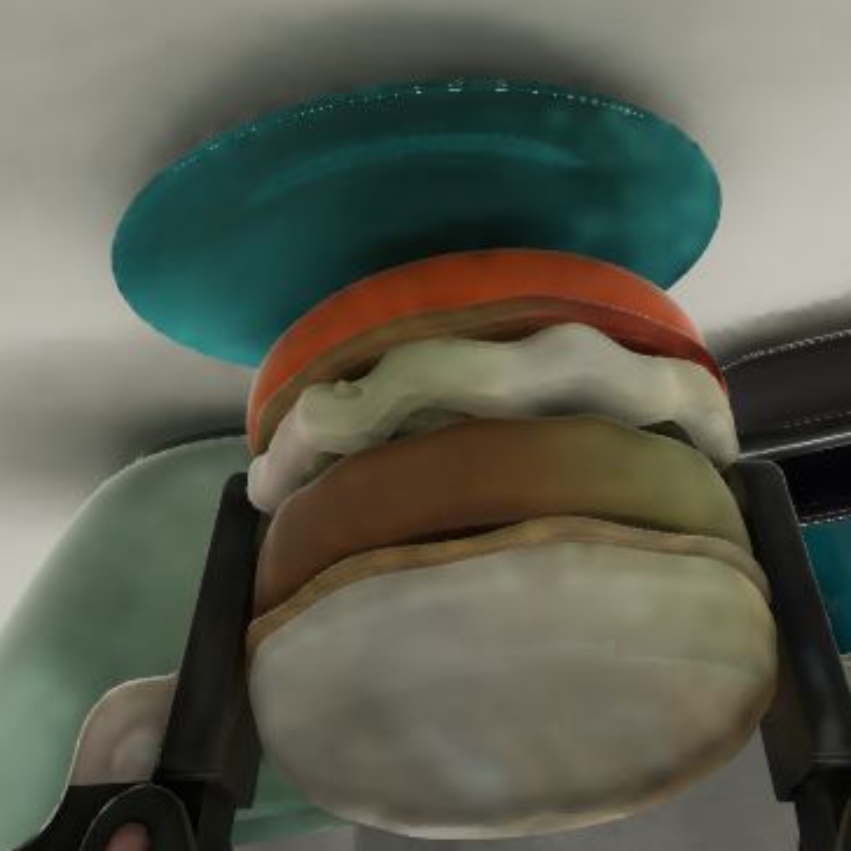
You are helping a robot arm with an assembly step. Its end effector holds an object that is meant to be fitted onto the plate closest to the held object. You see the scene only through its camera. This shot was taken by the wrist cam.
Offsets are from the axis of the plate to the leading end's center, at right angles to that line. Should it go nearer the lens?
Yes
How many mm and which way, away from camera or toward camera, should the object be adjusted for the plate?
12.6 mm toward the camera.
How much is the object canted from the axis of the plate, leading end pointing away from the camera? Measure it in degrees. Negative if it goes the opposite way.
12.7
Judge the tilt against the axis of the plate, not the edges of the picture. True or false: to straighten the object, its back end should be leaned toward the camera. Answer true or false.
false
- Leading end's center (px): x=478, y=383
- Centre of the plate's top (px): x=428, y=274
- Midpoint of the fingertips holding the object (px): x=497, y=444
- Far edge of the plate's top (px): x=444, y=374
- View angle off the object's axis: 59.0°
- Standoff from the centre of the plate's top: 15.9 mm
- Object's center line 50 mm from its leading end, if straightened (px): x=525, y=738
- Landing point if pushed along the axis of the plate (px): x=467, y=299
